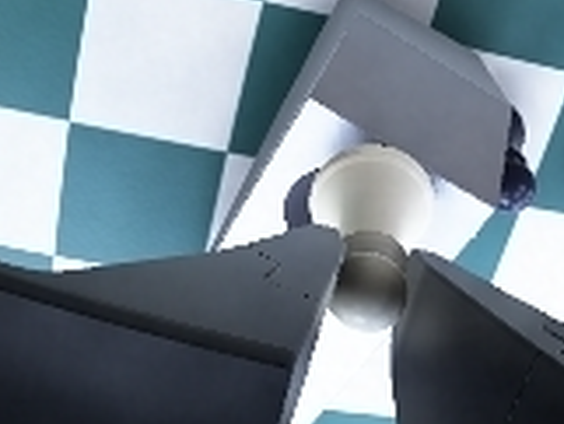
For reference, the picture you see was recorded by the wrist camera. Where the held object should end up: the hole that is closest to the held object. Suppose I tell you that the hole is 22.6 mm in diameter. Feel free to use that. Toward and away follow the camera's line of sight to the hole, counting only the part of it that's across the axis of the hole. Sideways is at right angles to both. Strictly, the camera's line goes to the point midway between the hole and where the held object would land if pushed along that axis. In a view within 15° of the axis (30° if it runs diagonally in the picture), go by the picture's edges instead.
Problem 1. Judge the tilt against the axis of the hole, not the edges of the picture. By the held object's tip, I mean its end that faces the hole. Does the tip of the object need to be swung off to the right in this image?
Yes.

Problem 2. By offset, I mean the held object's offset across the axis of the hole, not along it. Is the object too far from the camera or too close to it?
Too close to the camera, by 9.6 mm.

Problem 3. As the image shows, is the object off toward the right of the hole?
Yes

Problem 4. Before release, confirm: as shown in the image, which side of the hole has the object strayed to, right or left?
Right

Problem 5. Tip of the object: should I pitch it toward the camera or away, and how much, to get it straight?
Toward, 6°

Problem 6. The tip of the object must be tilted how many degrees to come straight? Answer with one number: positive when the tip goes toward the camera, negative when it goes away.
+6°

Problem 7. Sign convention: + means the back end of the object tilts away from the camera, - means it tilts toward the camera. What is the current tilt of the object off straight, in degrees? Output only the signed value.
-6
